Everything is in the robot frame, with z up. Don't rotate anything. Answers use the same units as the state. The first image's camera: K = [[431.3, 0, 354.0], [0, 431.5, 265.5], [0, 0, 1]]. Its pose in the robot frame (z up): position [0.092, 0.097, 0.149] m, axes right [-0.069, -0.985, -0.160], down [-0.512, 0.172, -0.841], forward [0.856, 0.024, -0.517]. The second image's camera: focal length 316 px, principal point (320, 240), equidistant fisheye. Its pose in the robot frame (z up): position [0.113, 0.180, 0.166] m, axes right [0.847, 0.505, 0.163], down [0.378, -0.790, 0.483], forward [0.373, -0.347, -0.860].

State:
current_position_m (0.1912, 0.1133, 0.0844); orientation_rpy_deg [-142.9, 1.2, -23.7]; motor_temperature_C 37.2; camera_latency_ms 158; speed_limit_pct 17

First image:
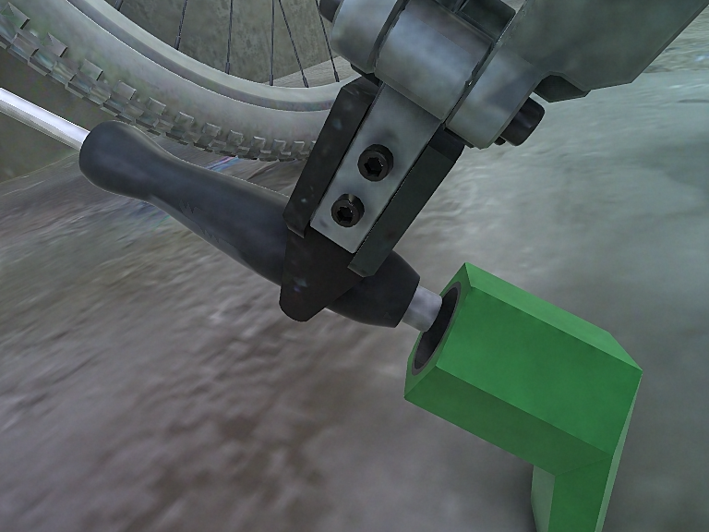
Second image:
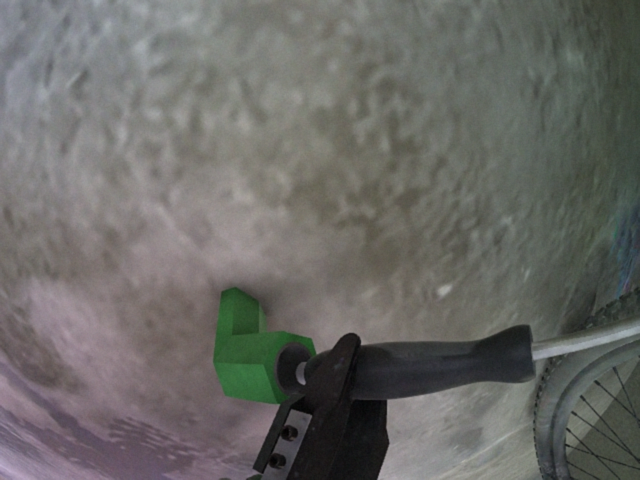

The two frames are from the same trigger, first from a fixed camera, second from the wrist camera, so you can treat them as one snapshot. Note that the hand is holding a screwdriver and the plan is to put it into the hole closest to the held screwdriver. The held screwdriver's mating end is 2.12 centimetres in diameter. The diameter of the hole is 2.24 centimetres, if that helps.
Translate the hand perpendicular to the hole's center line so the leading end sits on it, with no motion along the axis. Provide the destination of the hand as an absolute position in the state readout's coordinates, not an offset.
(0.1875, 0.1148, 0.0843)
